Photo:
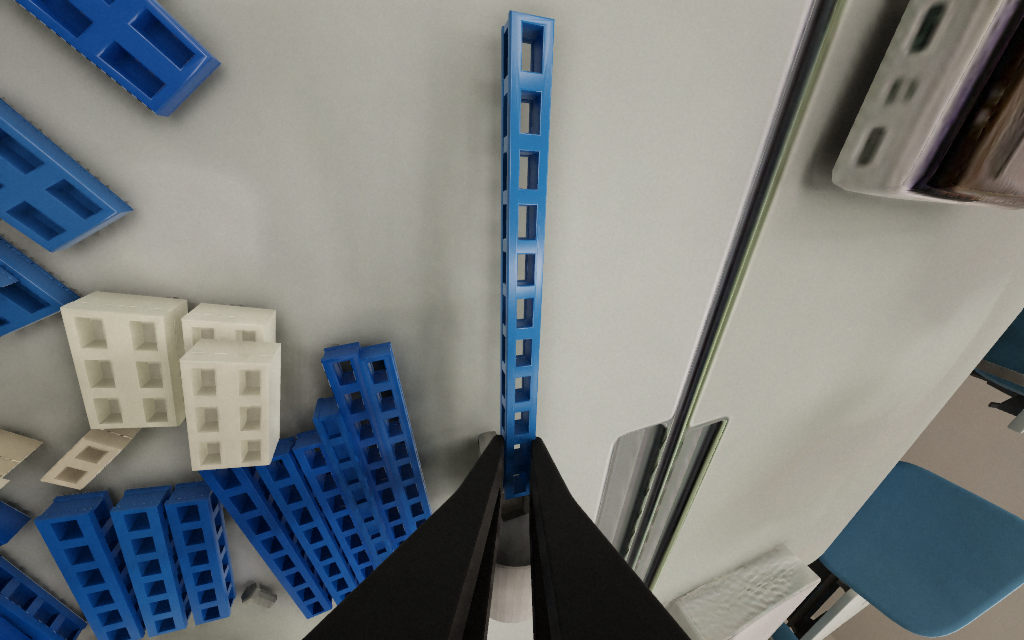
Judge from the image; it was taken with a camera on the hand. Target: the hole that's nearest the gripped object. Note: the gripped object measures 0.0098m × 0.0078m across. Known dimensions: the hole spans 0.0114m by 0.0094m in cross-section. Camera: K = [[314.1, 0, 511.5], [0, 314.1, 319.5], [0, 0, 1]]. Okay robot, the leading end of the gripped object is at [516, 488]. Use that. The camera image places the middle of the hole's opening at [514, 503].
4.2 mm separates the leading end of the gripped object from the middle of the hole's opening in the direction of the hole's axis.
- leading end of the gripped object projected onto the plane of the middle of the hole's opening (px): [515, 496]
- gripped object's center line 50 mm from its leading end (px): [519, 355]
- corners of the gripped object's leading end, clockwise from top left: [499, 482], [525, 476], [533, 494], [505, 500]
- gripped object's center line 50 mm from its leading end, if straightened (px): [524, 366]
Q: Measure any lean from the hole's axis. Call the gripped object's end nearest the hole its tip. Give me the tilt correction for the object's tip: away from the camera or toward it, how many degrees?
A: Away from the camera, 7°
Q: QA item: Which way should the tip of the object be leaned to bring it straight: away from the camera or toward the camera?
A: The tip should be leaned 7° away from the camera.
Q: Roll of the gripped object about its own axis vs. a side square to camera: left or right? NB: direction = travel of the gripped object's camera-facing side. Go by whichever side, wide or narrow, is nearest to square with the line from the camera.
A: right
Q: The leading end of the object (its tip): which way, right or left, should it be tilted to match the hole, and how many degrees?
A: Left, 2°
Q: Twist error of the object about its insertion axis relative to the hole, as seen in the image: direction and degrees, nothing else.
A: clockwise 4°
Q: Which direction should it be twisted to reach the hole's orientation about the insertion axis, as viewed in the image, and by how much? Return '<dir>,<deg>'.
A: counterclockwise,4
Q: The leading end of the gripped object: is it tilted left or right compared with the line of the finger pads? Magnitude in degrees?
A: 0°
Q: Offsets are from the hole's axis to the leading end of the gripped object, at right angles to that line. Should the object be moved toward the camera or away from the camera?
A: toward the camera
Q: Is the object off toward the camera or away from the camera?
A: away from the camera
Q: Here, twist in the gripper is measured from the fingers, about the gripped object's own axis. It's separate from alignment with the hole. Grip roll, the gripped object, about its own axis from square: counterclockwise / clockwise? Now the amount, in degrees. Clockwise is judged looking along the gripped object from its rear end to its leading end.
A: counterclockwise, 19°
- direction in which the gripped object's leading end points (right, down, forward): [-0.01, 0.95, 0.32]
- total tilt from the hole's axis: 8°
